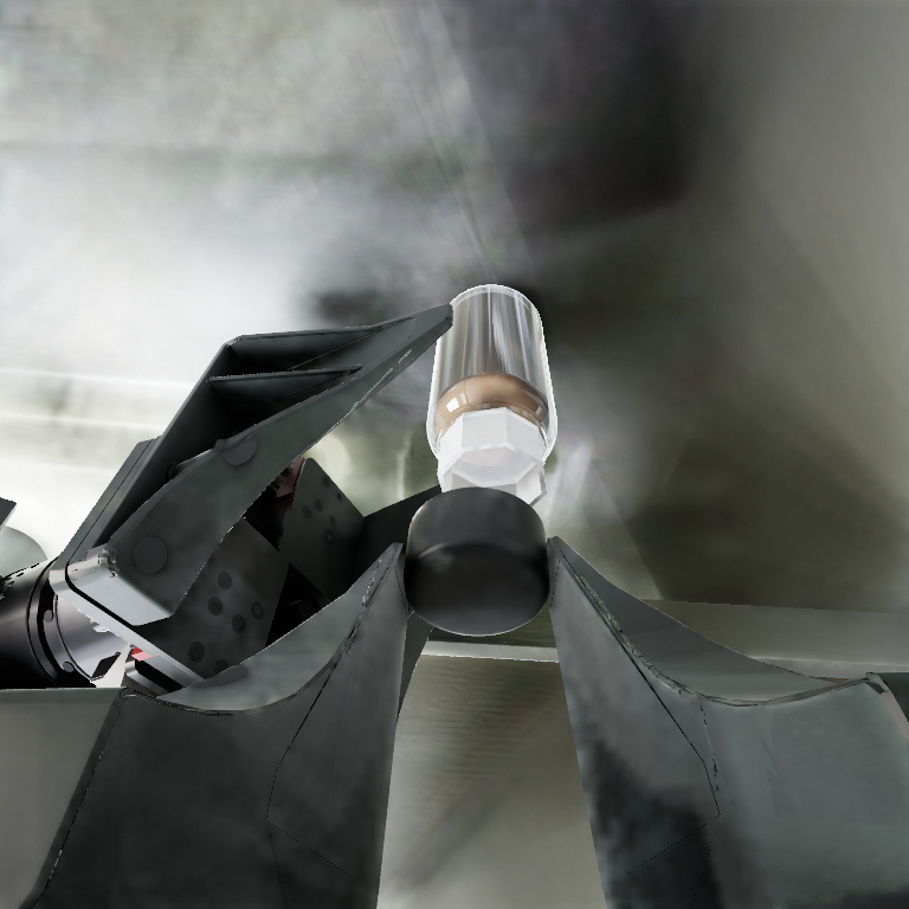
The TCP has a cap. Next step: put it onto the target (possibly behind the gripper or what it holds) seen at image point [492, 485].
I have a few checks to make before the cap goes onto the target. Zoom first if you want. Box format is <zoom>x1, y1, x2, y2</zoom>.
<zoom>350, 390, 570, 610</zoom>
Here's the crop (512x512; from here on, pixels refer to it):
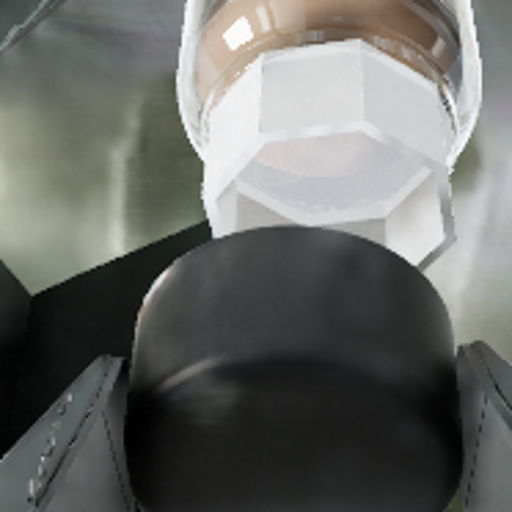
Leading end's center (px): (294, 343)
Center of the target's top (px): (331, 221)
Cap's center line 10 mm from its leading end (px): (292, 409)
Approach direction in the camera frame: [0.04, -0.65, 0.76]
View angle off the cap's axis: 46°
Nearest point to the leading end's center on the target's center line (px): (332, 303)
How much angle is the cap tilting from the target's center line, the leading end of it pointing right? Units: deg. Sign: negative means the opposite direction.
0
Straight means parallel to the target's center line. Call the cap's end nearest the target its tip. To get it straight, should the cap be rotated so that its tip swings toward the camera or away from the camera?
Toward the camera
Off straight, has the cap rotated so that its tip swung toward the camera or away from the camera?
Away from the camera
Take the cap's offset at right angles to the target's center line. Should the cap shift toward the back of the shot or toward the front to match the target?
Toward the front
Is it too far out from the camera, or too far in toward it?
Too far out from the camera, 6.7 mm.
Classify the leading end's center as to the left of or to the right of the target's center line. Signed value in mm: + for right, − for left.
-4.5
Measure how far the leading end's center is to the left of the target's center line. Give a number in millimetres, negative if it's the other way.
4.5
